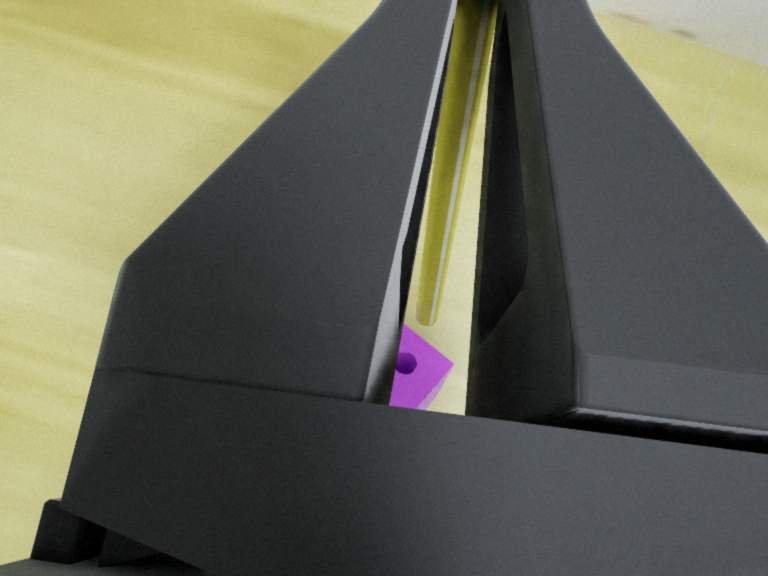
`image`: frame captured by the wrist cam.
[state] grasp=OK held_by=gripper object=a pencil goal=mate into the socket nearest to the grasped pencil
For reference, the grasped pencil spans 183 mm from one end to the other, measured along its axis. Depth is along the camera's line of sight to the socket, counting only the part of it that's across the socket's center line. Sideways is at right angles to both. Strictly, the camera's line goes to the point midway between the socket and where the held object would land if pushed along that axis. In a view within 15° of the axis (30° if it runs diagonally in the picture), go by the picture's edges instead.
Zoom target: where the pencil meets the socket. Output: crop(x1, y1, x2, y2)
crop(330, 250, 500, 420)
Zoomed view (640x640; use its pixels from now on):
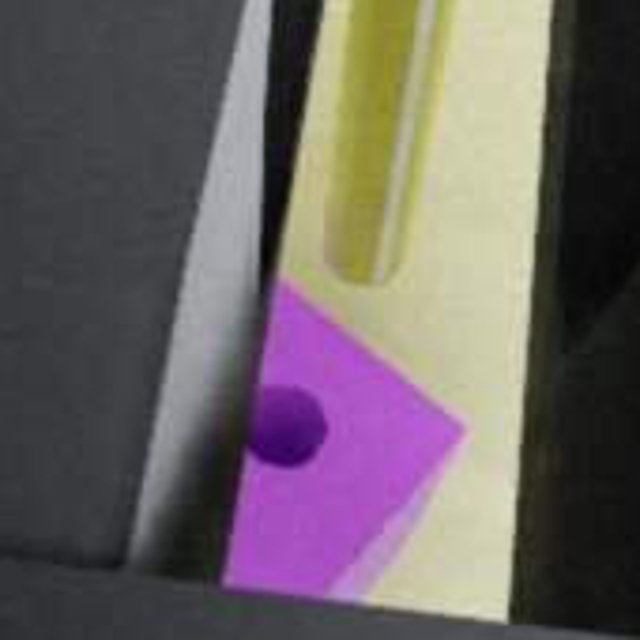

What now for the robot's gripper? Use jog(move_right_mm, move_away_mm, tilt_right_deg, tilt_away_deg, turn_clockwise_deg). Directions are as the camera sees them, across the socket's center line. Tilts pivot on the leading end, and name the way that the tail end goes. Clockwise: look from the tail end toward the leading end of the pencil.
jog(-1.1, -5.1, 6, 5, 0)

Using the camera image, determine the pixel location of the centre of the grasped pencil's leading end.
(365, 247)

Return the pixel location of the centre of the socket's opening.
(282, 425)

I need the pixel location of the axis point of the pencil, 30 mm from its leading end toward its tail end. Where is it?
(393, 68)

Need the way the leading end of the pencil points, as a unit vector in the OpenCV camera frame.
[-0.01, 0.49, 0.87]

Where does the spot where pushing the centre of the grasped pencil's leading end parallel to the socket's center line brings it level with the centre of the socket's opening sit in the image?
(310, 385)
